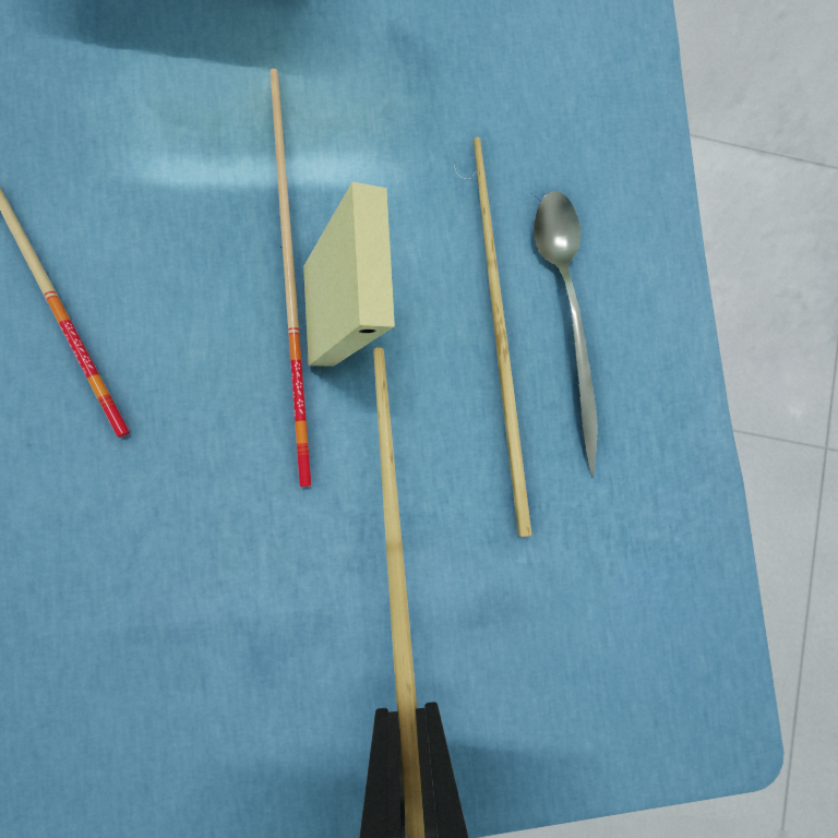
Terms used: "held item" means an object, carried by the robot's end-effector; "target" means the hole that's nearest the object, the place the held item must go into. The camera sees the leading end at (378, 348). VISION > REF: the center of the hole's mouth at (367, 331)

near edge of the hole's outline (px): (367, 329)
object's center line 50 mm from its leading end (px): (388, 475)
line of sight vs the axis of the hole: 76 deg
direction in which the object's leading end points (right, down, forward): [-0.09, -0.97, 0.23]
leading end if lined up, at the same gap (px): (368, 349)
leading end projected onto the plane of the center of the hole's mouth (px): (377, 330)
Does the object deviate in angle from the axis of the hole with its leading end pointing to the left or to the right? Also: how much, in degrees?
left, 1 deg
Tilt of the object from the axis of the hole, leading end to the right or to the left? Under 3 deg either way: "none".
none
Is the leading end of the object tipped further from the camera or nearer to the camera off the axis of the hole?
further
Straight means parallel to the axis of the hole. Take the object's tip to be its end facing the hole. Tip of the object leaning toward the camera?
No
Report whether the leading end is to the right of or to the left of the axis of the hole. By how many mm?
right, 4 mm
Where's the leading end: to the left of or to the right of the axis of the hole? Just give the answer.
right
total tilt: 11 deg
